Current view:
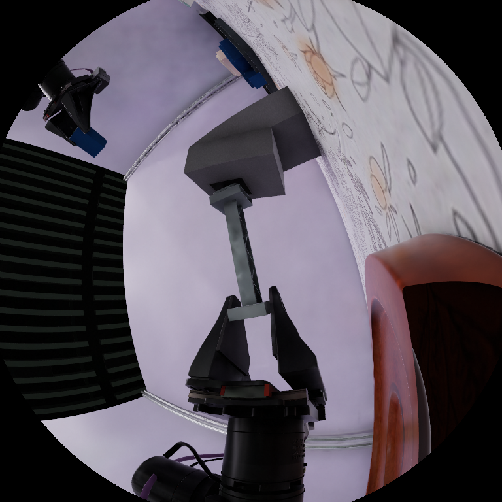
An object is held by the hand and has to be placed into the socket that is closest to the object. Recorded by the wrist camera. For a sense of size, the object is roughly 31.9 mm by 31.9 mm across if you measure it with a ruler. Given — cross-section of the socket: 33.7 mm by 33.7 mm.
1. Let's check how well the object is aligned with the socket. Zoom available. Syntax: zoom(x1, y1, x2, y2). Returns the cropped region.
zoom(140, 150, 340, 350)
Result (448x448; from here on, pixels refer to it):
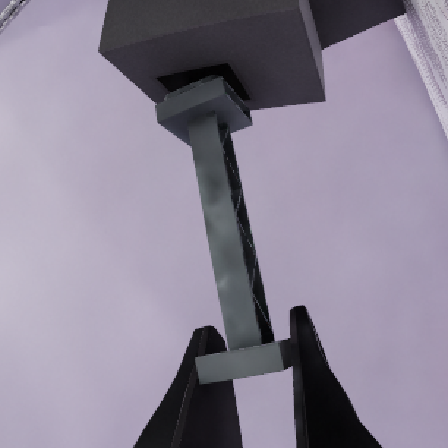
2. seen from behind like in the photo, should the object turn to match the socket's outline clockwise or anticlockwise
clockwise
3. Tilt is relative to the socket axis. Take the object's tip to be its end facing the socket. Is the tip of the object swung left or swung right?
It's swung left.
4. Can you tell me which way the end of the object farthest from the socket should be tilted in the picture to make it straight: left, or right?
Left
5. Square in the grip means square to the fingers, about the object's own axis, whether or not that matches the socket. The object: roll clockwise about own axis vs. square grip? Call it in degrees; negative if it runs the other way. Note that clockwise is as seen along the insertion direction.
-2
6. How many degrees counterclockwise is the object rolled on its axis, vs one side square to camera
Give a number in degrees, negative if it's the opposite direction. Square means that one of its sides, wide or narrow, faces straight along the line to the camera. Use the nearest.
21
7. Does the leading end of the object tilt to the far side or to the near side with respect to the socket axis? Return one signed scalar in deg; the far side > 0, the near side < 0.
6
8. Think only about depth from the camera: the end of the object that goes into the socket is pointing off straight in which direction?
Away from the camera
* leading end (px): (202,97)
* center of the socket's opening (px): (205,88)
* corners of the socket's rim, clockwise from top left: (155,77), (228,63), (251,99), (187,109)
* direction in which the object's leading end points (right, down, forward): [-0.20, -0.94, 0.27]
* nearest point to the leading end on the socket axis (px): (204,98)
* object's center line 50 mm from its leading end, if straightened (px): (198,205)
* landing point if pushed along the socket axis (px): (203,87)
